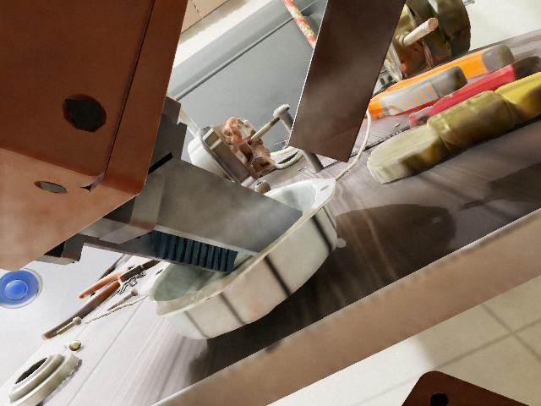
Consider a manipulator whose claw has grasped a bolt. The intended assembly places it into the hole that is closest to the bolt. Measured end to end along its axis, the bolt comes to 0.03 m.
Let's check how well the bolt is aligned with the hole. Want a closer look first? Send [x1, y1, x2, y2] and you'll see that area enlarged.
[250, 100, 360, 210]
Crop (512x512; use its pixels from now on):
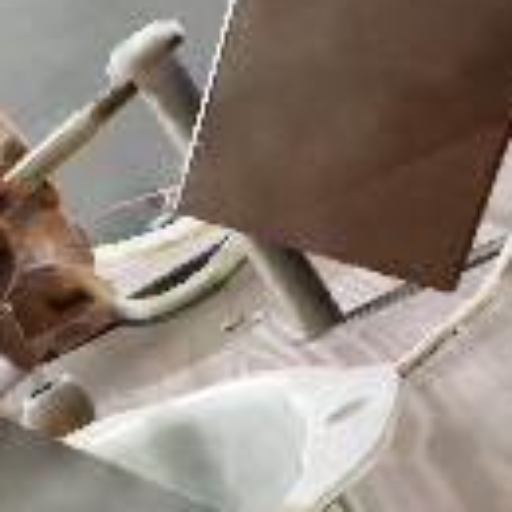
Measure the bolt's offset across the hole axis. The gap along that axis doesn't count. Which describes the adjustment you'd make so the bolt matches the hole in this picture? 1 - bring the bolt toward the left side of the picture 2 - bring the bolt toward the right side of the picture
1
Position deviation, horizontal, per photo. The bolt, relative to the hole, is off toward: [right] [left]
Right
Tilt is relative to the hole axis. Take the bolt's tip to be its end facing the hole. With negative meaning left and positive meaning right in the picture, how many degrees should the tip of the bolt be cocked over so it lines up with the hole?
-3°
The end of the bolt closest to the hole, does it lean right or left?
It leans right.
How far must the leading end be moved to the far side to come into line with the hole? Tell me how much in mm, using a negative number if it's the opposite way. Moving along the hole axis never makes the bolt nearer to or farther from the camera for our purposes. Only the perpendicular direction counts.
-2.4
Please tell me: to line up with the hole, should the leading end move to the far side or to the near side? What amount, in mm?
Near side, 2.4 mm
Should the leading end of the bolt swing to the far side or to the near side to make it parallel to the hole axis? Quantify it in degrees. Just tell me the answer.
Far side, 1°
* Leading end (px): [326, 329]
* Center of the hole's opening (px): [348, 411]
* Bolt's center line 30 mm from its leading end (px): [136, 38]
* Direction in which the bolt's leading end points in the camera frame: [0.56, 0.80, 0.19]
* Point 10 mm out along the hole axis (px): [292, 314]
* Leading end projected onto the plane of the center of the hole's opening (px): [363, 394]
